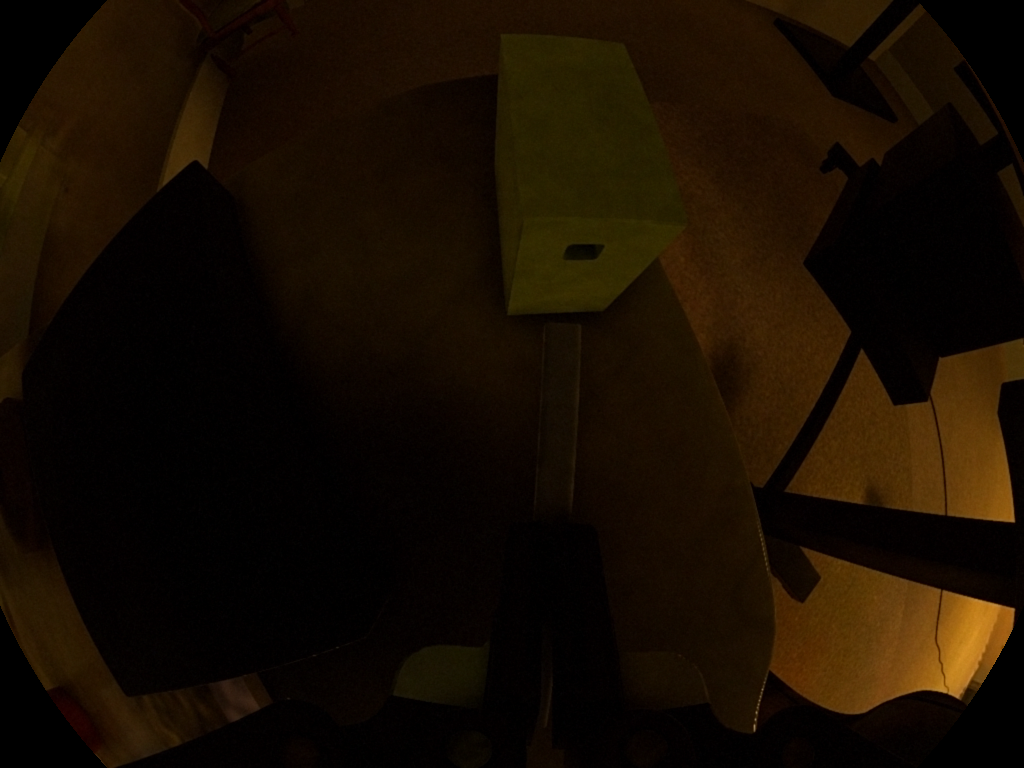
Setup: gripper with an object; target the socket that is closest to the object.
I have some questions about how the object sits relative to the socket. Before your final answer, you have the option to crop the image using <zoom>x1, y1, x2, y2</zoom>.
<zoom>400, 200, 670, 470</zoom>
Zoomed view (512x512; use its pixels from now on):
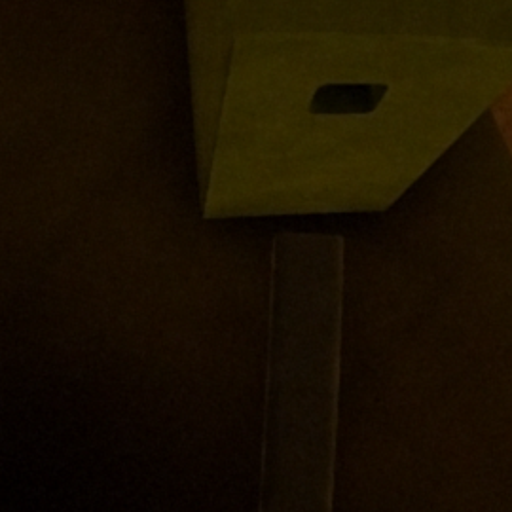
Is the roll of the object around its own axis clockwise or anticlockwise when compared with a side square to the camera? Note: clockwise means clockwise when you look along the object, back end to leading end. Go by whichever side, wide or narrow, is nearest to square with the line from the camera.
clockwise
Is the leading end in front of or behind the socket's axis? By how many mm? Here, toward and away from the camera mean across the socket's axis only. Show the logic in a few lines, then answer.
Leading end at (307, 241), socket at (346, 99)
Gap along the axis ≈ 14.6 mm
Pushed straight in, it lands at (292, 113)
Its miss has a component of 7.8 px away from the viewer
Scale that way ≈ 3.7 px/mm
Offset = 7.8 / 3.7 = 2.1 mm
Answer: 2.1 mm behind
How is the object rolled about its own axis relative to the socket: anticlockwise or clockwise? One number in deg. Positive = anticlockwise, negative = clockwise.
5
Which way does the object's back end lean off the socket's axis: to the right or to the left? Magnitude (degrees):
8° left
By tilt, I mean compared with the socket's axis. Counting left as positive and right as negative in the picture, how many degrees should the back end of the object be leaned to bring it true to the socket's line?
-8°
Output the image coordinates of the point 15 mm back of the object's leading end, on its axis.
(301, 385)
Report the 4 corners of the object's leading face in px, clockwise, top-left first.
(276, 231), (345, 235), (335, 250), (271, 246)
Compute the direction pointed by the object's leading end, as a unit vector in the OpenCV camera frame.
[0.06, -1.00, 0.08]
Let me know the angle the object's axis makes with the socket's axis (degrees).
8
